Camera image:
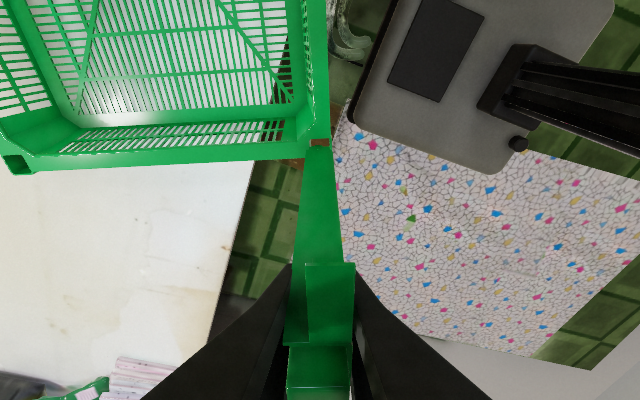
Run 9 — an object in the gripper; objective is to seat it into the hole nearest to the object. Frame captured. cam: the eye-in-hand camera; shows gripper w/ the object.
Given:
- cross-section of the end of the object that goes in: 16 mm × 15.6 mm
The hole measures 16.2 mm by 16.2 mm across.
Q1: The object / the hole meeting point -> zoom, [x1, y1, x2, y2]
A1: [260, 110, 360, 210]
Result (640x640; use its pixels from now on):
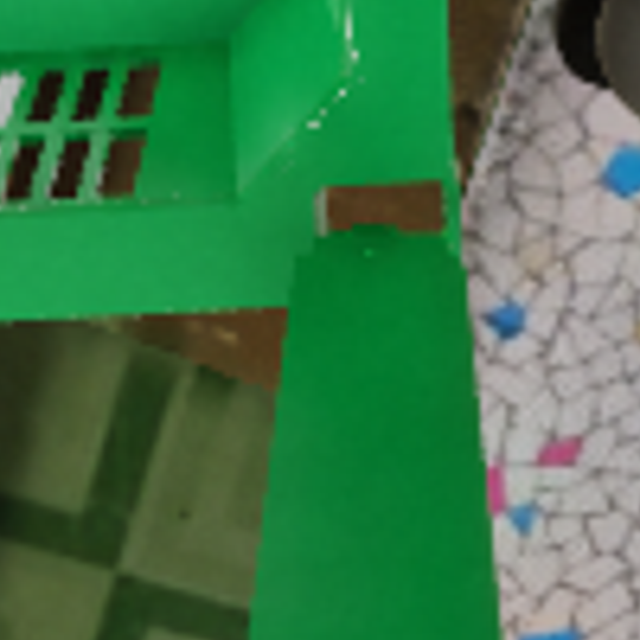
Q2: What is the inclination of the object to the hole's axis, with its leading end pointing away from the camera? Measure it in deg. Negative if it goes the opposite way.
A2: -1
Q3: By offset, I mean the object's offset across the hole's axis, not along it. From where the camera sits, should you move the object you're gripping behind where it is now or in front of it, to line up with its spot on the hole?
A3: In front
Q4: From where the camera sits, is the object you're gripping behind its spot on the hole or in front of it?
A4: Behind
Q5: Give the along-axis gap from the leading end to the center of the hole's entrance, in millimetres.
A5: 10
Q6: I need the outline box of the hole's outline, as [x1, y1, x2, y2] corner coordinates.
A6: [313, 180, 453, 313]
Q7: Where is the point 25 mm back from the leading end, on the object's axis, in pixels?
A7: (382, 381)
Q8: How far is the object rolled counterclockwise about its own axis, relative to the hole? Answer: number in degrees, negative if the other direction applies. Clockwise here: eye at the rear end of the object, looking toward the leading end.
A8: -2
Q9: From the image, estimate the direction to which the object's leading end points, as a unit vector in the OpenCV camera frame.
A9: [0.00, -0.49, 0.87]
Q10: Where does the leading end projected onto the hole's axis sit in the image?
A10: (384, 275)
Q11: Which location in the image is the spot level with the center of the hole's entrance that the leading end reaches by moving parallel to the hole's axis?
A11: (383, 267)
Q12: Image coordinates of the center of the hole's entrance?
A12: (384, 247)
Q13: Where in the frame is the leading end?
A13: (382, 296)
